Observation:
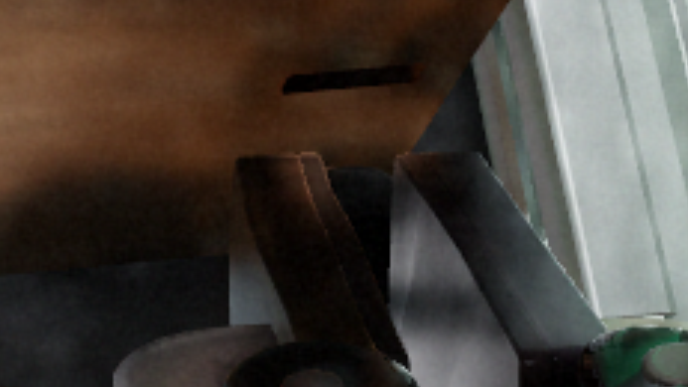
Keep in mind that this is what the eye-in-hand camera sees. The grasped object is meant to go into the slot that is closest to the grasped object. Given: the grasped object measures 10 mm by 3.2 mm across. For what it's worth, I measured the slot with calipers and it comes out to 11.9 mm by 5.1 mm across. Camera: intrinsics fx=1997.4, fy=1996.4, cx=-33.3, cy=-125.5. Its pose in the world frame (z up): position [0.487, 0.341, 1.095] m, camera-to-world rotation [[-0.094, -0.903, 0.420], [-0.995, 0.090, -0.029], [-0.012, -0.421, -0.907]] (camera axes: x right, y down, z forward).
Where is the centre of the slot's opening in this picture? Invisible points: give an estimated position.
x=352, y=79

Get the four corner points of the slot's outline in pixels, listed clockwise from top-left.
x=287, y=75, x=427, y=62, x=415, y=82, x=279, y=95

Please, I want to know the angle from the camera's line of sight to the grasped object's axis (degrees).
90°

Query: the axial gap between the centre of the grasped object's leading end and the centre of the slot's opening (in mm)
7.0 mm

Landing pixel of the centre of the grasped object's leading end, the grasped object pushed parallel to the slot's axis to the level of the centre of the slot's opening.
x=334, y=87

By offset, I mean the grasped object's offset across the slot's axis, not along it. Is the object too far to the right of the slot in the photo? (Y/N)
N

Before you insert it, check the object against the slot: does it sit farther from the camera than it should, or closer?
Farther

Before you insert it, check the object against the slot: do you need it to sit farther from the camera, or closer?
Closer

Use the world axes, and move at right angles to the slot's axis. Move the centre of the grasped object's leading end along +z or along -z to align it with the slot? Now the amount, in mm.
+z, 1.8 mm

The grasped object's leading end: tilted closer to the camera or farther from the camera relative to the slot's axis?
closer

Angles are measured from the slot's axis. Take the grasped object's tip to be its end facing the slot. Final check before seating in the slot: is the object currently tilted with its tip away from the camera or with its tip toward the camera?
It is tilted with its tip 15° toward the camera.

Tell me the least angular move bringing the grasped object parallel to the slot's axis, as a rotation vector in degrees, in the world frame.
[0, 16, 5]

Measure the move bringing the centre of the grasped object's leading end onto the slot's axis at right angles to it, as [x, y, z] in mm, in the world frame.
[0.0, -1.3, 1.8]

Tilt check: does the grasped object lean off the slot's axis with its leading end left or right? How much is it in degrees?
right, 9°

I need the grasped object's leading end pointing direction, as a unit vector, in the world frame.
[0.96, -0.09, 0.28]

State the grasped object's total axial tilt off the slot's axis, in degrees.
17°
